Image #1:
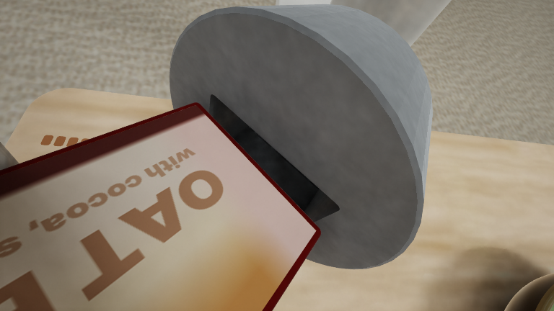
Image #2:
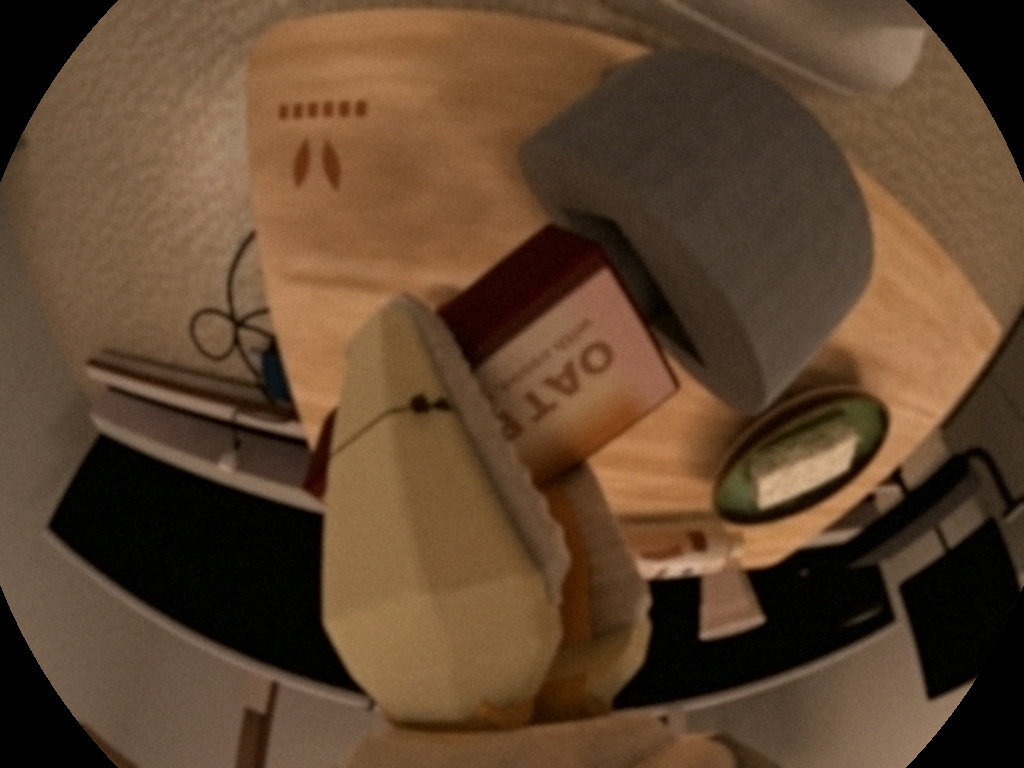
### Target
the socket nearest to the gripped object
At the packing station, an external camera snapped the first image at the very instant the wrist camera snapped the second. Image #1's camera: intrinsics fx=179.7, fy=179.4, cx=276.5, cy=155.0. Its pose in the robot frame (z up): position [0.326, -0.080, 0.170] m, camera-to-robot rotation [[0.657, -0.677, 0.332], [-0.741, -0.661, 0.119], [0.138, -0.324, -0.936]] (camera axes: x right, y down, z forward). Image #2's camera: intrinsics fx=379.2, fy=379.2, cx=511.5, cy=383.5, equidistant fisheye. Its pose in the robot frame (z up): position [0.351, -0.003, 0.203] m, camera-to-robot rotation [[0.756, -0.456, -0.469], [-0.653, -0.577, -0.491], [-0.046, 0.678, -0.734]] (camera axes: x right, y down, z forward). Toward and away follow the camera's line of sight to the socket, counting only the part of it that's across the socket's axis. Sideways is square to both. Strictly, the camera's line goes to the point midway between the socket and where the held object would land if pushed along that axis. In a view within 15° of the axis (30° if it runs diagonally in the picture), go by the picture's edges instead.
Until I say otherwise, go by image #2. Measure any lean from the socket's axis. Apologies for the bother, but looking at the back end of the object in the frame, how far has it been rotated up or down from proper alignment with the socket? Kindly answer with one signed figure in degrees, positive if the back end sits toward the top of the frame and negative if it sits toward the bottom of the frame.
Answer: +4°
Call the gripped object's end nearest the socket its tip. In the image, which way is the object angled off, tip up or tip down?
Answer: Tip down
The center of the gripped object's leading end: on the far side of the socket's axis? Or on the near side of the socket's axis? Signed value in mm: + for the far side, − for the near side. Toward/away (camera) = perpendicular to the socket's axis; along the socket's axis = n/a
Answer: -2
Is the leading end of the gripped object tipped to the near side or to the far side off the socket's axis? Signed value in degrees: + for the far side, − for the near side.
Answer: 1
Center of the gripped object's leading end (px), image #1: [243, 184]
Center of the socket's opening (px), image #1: [256, 175]
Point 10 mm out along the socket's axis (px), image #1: [240, 189]
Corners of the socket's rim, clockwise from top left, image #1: [210, 92], [342, 209], [288, 234], [205, 155]
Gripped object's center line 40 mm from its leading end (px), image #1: [138, 268]
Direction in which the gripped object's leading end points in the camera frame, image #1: [0.63, -0.49, 0.60]
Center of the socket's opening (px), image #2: [634, 283]
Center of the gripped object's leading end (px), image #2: [618, 300]
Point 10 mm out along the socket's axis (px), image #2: [613, 302]
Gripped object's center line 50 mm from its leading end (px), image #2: [501, 391]
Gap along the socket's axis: 8 mm
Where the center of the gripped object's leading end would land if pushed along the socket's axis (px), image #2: [636, 284]
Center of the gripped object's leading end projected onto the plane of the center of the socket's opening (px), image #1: [256, 172]
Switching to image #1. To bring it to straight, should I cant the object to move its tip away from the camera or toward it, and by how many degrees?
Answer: Tip away from the camera, 2°
